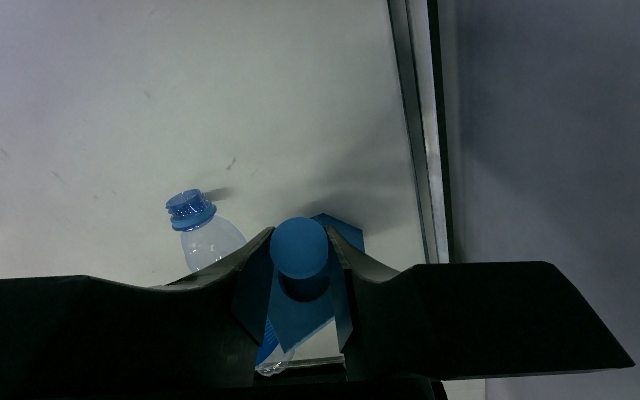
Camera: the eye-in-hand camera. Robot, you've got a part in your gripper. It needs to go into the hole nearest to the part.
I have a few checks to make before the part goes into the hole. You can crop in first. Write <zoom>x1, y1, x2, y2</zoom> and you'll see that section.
<zoom>260, 160, 410, 310</zoom>
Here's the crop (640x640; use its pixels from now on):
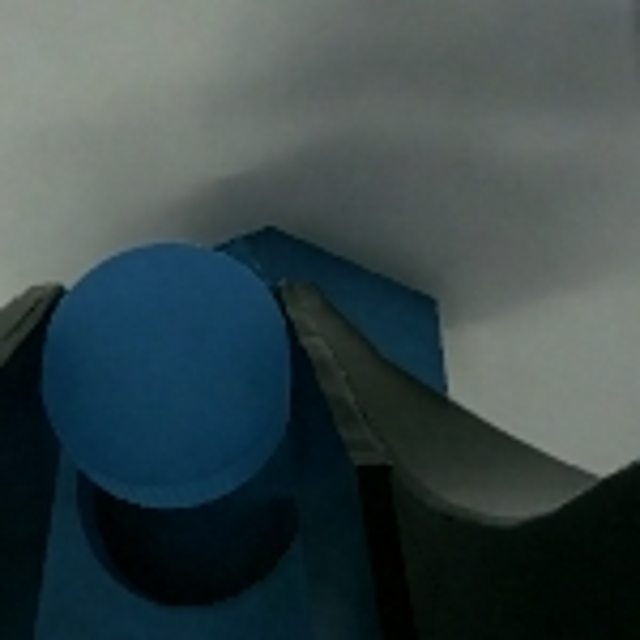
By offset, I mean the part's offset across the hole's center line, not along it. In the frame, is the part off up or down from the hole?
up
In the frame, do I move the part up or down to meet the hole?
down
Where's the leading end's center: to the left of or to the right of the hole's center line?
right
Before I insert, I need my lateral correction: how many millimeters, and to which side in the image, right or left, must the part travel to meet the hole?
3.6 mm, left
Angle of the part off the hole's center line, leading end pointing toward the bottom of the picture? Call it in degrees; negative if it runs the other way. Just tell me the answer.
+3.4
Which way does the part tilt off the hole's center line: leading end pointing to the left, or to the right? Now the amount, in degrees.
left, 10.6°
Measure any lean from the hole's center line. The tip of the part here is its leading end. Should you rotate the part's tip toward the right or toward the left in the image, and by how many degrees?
Toward the right, 10.6°
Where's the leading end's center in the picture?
(174, 384)
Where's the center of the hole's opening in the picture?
(190, 476)
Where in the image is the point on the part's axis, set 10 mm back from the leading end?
(166, 360)
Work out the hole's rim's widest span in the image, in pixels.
251 px
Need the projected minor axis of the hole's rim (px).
229 px
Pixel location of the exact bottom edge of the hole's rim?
(187, 607)
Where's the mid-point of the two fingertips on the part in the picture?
(168, 268)
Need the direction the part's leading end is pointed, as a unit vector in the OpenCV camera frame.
[0.03, 0.49, 0.87]
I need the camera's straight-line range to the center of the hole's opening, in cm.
15.9 cm
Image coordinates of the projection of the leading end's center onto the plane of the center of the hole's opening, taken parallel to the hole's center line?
(214, 418)
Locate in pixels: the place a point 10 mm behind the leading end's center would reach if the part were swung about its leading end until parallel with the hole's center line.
(151, 365)
